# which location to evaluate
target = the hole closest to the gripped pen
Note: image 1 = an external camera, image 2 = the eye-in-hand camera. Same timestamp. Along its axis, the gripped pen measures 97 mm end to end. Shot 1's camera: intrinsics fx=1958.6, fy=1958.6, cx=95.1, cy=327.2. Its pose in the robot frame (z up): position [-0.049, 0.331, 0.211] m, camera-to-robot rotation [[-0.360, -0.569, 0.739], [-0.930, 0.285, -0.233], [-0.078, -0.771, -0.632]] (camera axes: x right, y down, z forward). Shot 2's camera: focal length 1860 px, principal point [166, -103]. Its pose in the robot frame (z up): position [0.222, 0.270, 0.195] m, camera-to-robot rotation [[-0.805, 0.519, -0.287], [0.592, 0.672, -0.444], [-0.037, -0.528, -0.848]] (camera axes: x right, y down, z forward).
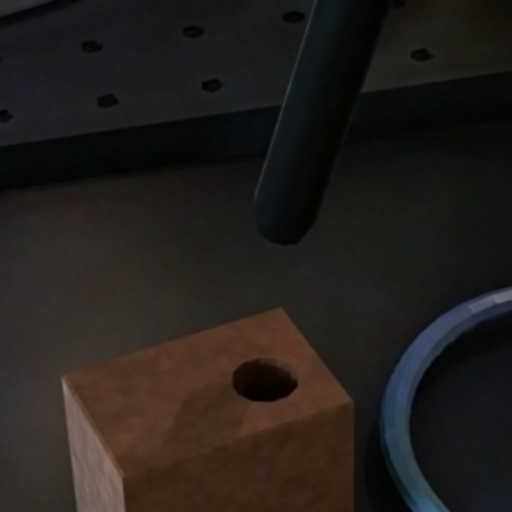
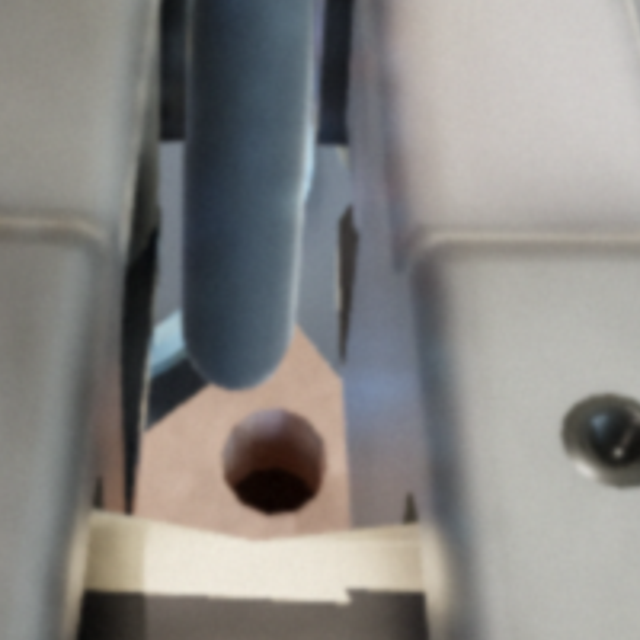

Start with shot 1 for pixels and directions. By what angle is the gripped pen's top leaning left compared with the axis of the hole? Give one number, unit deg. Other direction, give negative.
-15
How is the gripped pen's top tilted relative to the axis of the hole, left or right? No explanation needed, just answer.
right
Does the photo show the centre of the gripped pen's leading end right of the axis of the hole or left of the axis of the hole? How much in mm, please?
right, 3 mm
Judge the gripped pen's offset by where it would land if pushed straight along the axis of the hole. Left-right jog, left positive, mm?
3 mm
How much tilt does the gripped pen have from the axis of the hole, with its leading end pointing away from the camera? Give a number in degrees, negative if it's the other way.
5
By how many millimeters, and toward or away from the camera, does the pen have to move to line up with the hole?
3 mm toward the camera.
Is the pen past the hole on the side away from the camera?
Yes
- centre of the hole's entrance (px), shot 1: [264, 379]
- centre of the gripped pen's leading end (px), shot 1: [279, 226]
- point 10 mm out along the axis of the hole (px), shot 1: [263, 335]
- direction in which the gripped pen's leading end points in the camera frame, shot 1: [-0.17, 0.69, 0.70]
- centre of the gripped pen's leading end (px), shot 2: [236, 351]
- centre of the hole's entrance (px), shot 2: [274, 460]
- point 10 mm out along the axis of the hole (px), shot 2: [275, 435]
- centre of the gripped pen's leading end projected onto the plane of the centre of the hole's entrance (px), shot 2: [237, 439]
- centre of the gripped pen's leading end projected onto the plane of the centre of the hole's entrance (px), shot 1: [283, 366]
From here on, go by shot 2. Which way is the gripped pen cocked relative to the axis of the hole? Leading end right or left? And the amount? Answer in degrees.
left, 1 degree
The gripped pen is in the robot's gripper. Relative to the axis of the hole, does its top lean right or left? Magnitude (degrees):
right, 1 degree
